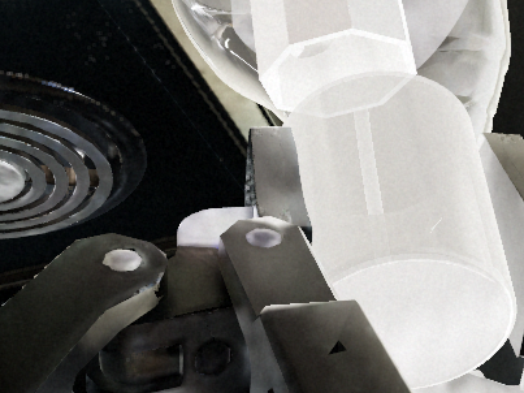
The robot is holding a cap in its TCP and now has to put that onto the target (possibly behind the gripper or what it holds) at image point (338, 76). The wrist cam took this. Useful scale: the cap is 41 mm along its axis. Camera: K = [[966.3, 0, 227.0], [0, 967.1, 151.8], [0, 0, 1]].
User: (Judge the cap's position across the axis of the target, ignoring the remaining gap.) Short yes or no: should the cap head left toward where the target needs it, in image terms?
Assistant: Yes
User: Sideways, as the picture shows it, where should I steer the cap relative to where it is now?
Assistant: Further left
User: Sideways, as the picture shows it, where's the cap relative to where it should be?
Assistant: Too far right
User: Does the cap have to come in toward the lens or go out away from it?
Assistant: in
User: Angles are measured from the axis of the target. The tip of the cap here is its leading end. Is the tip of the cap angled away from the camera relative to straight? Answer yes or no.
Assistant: yes
